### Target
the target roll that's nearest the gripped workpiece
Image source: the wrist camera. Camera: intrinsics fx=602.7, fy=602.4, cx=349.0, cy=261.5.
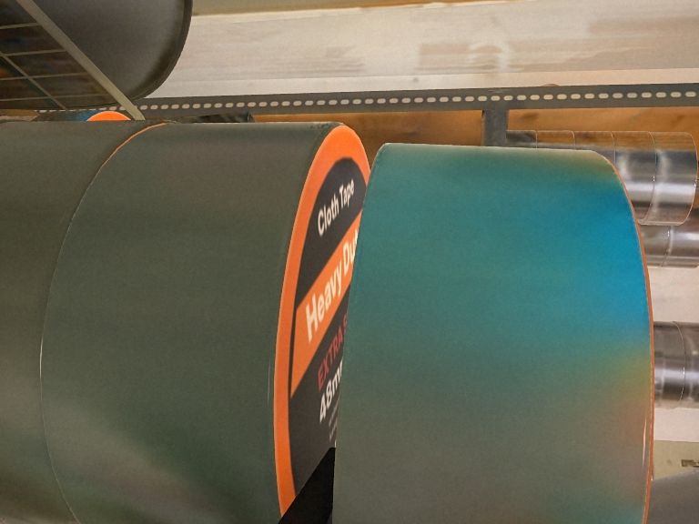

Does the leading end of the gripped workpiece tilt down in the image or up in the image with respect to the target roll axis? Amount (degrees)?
up, 1°

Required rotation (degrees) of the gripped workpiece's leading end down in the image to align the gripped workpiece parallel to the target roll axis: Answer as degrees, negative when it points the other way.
1

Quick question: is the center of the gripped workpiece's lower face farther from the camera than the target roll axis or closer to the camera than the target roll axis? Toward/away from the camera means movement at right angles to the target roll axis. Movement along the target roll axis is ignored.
closer

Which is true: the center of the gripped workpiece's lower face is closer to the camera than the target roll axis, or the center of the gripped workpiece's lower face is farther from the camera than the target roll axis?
closer

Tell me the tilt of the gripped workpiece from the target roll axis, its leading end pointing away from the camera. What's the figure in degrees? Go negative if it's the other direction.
-5

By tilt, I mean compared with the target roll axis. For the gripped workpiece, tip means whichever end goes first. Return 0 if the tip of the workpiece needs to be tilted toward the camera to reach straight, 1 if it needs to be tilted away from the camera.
1
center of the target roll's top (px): x=346, y=342
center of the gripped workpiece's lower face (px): x=370, y=376
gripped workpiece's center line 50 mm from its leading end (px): x=558, y=394
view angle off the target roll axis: 78°
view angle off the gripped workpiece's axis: 85°
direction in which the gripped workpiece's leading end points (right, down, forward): [-0.99, -0.07, 0.13]
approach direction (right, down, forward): [-0.98, -0.04, 0.21]
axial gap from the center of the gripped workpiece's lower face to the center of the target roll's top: 9.0 mm
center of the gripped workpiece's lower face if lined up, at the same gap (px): x=376, y=344
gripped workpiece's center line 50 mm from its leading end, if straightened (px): x=561, y=392
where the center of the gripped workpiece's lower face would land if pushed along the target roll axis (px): x=338, y=374
